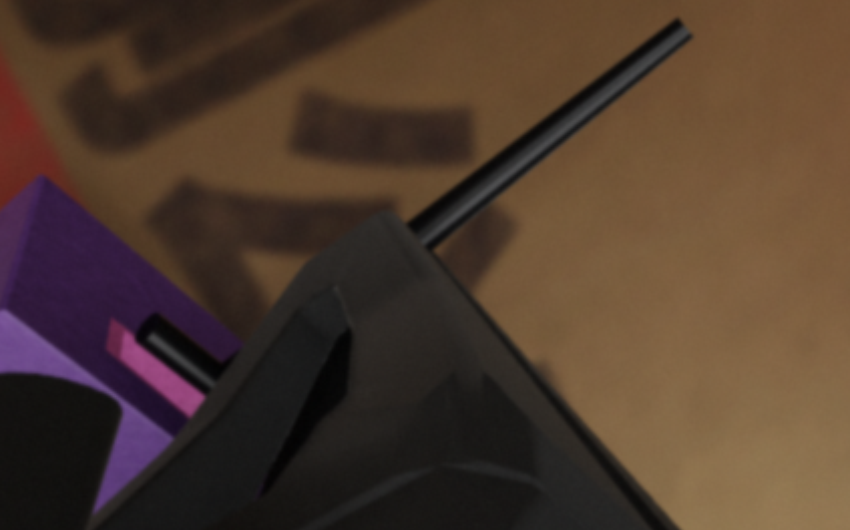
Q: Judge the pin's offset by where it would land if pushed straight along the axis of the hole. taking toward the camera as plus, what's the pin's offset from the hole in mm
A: +2.2 mm
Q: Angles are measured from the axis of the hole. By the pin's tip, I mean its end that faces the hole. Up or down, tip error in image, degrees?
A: Down 2°
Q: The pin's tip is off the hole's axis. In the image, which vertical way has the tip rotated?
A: Down
